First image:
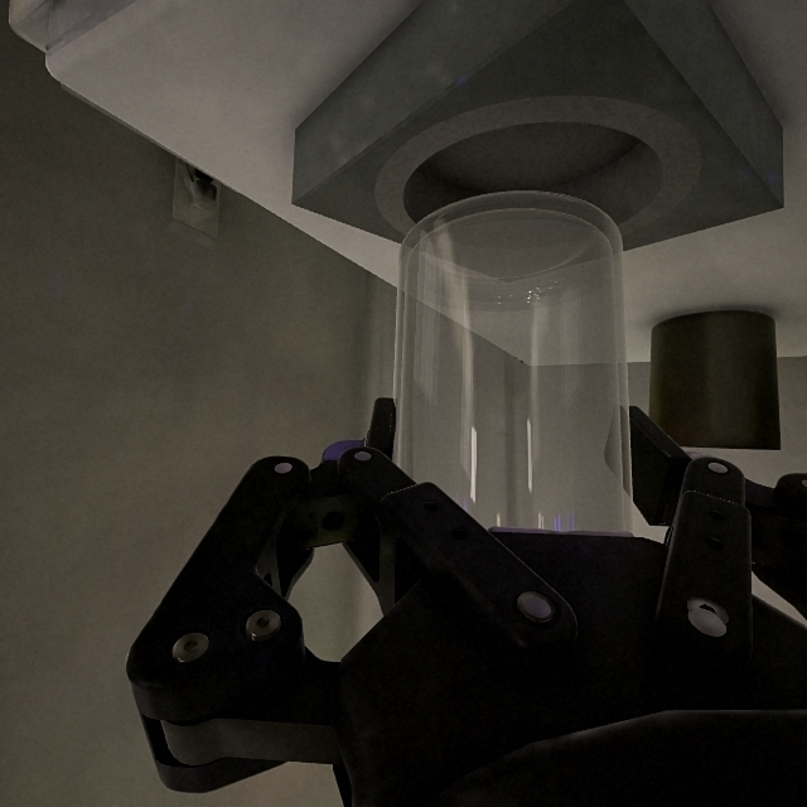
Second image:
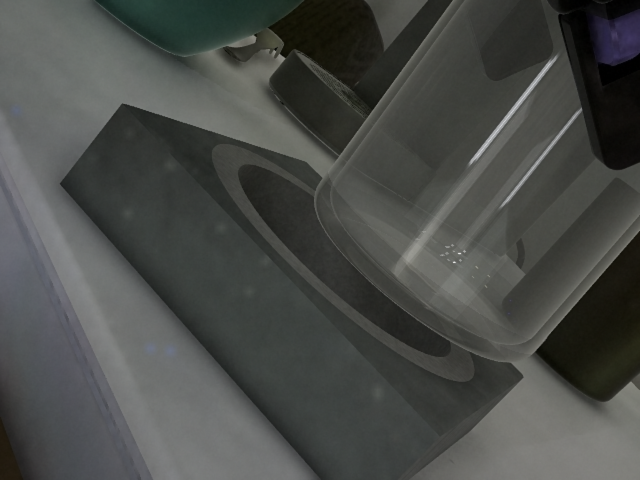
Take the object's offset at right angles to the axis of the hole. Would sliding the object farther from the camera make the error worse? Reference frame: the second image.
Yes
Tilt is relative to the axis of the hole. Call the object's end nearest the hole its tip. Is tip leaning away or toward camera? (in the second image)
away
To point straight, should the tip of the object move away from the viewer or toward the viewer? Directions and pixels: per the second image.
toward
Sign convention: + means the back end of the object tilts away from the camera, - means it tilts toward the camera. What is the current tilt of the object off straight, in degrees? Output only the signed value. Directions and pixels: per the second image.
-2
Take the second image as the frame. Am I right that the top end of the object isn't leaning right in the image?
Yes
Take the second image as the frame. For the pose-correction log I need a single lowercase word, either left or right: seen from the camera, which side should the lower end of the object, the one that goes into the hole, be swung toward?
left
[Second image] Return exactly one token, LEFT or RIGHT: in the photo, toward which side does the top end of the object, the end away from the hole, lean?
LEFT
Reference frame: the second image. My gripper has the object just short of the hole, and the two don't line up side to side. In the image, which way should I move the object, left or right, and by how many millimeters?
Left, 18.0 mm
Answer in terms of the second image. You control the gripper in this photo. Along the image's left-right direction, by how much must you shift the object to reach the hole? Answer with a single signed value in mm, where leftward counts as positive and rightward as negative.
+18.0 mm
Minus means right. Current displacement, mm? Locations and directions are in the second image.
-18.0 mm
